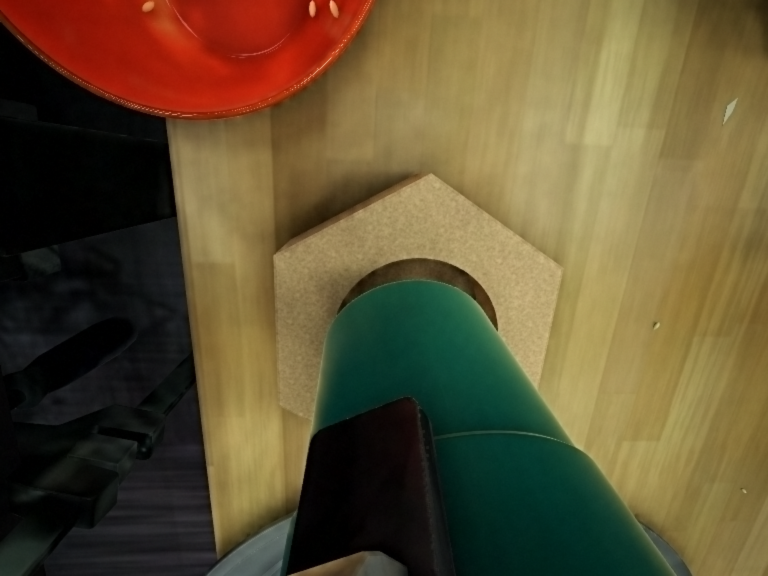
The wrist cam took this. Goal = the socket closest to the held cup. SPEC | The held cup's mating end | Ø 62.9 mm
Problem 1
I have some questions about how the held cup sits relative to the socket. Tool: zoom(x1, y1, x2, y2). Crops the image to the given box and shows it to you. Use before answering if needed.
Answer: zoom(160, 126, 610, 576)
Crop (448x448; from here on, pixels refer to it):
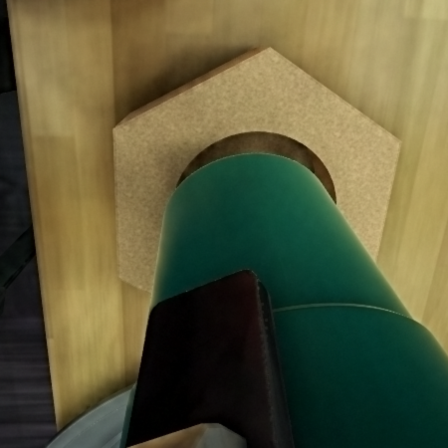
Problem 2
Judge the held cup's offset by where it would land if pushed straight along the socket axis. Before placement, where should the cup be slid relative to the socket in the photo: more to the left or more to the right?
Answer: It should be slid more to the right.
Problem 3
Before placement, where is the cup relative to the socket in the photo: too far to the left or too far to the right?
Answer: It's too far to the left.
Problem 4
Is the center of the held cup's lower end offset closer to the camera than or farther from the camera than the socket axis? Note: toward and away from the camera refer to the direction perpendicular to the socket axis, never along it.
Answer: Closer
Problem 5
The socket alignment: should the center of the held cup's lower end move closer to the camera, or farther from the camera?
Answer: Farther
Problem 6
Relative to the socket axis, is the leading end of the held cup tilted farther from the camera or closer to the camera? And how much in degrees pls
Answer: Closer, 19 degrees
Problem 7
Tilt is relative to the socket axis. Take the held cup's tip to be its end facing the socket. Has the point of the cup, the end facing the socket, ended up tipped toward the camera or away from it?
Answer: Toward the camera
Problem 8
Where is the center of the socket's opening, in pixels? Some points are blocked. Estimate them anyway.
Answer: [254, 213]
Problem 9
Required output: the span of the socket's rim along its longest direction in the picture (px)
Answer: 166 px
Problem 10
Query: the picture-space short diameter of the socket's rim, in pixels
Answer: 150 px
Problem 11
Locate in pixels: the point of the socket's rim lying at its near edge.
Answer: [231, 135]
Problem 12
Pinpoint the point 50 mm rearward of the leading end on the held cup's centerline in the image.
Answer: [278, 357]
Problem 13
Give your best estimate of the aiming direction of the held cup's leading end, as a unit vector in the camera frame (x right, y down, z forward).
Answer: [-0.11, -0.58, 0.81]
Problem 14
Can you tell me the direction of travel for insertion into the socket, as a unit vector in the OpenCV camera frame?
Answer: [-0.06, -0.30, 0.95]
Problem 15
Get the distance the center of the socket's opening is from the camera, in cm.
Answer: 14.3 cm
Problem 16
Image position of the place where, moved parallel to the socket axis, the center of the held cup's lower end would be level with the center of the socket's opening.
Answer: [242, 204]
